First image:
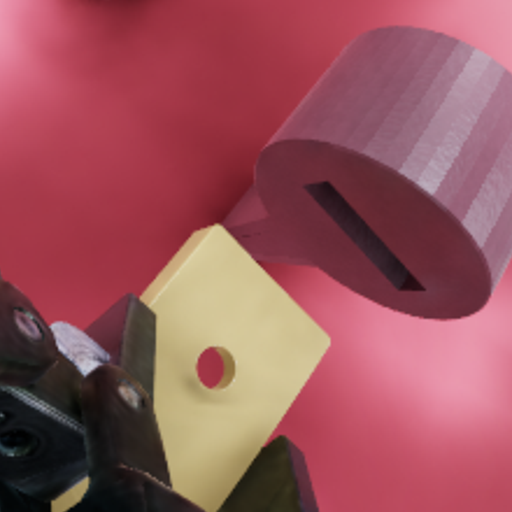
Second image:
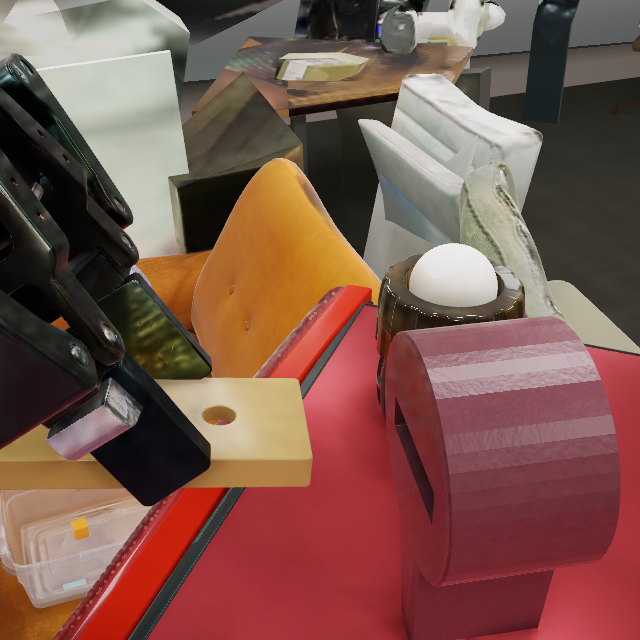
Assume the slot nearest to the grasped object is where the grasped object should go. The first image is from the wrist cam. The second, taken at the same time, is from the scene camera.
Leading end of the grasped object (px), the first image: (266, 285)
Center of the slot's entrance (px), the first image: (365, 239)
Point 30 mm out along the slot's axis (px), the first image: (301, 333)
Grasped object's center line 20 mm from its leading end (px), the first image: (217, 352)
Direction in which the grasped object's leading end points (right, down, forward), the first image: [0.55, -0.58, 0.61]
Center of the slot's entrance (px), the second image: (412, 456)
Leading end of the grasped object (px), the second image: (304, 429)
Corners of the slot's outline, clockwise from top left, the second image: (395, 395), (434, 493), (432, 525), (394, 425)
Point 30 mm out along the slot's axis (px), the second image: (305, 469)
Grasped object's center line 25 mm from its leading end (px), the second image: (216, 429)
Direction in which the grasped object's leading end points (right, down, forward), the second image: [0.99, 0.02, 0.15]
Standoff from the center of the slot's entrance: 28.0 mm
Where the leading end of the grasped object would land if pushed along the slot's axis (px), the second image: (399, 417)
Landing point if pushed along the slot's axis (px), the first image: (331, 197)

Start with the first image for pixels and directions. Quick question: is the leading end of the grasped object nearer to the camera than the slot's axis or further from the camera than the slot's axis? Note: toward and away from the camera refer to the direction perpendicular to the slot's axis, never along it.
Nearer

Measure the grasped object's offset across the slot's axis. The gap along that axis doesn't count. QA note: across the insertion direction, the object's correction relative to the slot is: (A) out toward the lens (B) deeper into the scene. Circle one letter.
B

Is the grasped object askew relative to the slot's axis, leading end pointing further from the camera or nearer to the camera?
Further

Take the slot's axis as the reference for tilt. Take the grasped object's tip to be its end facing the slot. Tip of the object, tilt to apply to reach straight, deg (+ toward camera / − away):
7°

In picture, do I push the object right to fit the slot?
Yes

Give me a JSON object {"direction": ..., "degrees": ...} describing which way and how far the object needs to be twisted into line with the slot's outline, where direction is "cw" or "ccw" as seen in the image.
{"direction": "cw", "degrees": 3}

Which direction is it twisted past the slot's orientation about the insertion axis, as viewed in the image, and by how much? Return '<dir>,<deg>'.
counterclockwise,3

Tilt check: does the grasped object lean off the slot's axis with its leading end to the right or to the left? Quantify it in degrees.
1° left

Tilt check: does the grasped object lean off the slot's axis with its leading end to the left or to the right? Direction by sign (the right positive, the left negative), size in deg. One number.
-1
